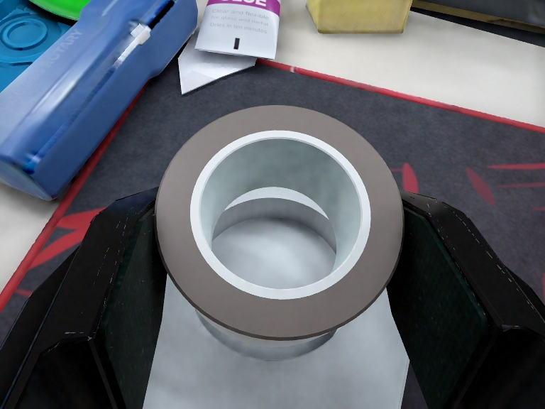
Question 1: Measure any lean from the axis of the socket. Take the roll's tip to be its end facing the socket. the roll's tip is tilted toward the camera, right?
no

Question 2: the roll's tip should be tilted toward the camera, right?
yes

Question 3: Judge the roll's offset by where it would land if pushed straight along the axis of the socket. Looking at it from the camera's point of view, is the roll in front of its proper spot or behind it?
front

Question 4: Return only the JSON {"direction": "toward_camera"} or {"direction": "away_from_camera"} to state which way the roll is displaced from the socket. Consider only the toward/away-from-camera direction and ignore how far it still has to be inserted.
{"direction": "toward_camera"}

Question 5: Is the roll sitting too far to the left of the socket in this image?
Yes

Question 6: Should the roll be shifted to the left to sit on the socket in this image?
No
